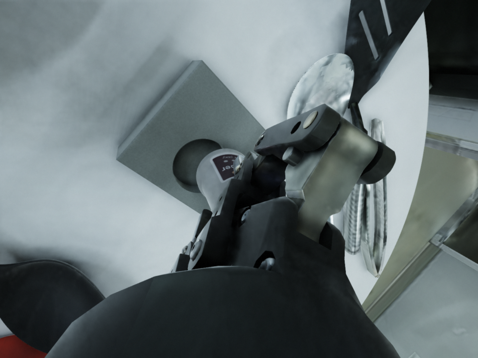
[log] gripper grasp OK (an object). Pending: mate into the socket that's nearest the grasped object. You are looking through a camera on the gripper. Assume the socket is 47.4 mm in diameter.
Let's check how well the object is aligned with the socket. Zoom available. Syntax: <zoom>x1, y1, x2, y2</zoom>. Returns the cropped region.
<zoom>110, 60, 290, 240</zoom>
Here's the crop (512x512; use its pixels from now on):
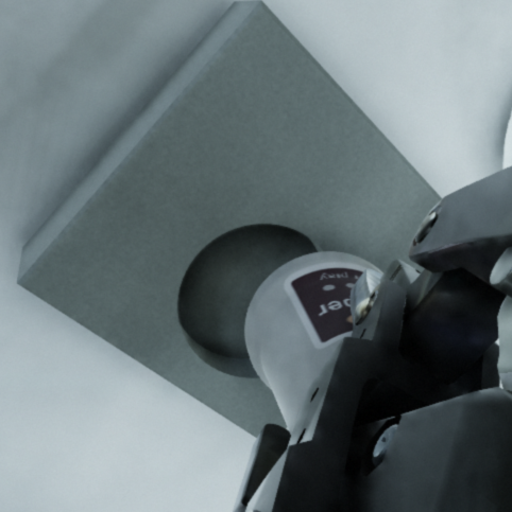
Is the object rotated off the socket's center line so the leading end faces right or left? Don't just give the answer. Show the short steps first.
Leading end at (324, 325)
10 mm back along its center line: (331, 341)
If it were straight, that would be at (335, 339)
The difference has a component of 3.6 px left
At about 3.49 px/mm, that's 3.6 / 3.49 = 1.0 mm
Its back end leans asin(1.0 / 10) = 6° that way, so its leading end points right
Answer: right
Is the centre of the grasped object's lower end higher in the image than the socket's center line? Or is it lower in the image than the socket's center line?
lower
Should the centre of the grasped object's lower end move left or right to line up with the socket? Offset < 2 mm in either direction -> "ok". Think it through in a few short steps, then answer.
Leading end at (324, 325), socket at (261, 304)
Gap along the axis ≈ 9.6 mm
Pushed straight in, it lands at (313, 313)
Its miss has a component of 52.1 px right
Scale that way ≈ 3.34 px/mm
Offset = 52.1 / 3.34 = 15.6 mm
Answer: left
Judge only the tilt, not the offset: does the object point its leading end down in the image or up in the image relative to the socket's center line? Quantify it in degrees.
up, 3°
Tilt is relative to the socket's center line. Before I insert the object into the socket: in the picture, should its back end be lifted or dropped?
Lifted
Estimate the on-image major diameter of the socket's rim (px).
164 px
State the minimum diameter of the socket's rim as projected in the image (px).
150 px
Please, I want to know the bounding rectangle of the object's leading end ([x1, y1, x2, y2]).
[244, 250, 399, 394]
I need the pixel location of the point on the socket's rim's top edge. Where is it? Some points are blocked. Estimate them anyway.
(256, 224)
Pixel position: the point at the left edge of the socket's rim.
(177, 315)
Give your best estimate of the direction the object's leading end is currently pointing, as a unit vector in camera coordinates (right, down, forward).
[-0.26, -0.44, 0.86]
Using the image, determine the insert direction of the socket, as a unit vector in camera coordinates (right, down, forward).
[-0.36, -0.39, 0.85]
